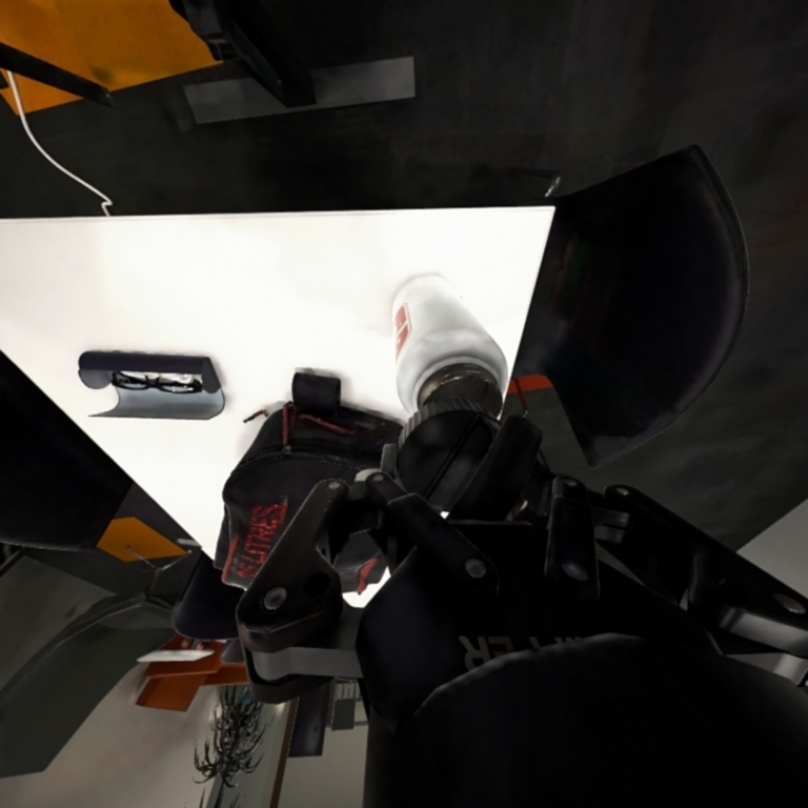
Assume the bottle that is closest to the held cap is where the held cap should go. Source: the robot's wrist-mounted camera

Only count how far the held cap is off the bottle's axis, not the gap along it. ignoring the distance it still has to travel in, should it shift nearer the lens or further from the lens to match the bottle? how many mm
nearer the lens, 7 mm
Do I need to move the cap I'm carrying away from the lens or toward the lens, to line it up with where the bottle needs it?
I need to move it toward the lens.
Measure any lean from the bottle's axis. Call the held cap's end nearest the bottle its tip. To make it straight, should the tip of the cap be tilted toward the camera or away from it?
The tip should be tilted 17° toward the camera.
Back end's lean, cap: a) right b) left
a
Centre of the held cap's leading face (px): (450, 446)
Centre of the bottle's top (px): (461, 411)
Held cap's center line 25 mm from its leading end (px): (458, 467)
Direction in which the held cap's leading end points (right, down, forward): [0.00, -0.34, 0.94]
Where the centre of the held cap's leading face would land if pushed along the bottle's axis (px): (444, 423)
